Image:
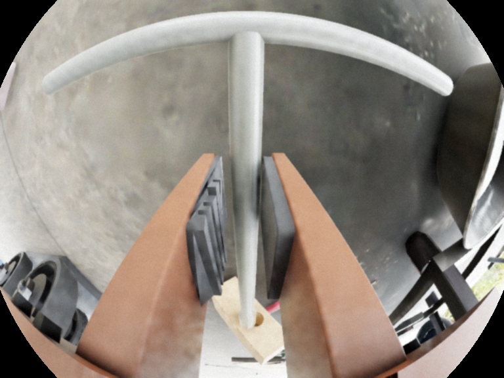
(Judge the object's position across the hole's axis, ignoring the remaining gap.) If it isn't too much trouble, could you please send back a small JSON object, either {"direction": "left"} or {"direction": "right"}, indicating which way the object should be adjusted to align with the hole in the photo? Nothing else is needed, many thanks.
{"direction": "right"}

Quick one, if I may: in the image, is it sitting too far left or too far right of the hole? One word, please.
left

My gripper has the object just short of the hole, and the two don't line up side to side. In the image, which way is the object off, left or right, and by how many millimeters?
Left, 6.8 mm

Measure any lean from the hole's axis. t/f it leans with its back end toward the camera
true

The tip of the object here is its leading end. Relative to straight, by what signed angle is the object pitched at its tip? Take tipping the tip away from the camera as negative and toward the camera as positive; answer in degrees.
-2°

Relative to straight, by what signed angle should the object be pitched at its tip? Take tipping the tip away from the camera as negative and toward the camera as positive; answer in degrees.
+2°

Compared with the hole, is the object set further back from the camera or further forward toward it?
Further forward

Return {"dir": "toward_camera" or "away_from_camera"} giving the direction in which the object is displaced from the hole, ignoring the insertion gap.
{"dir": "toward_camera"}

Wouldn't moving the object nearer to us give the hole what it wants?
No
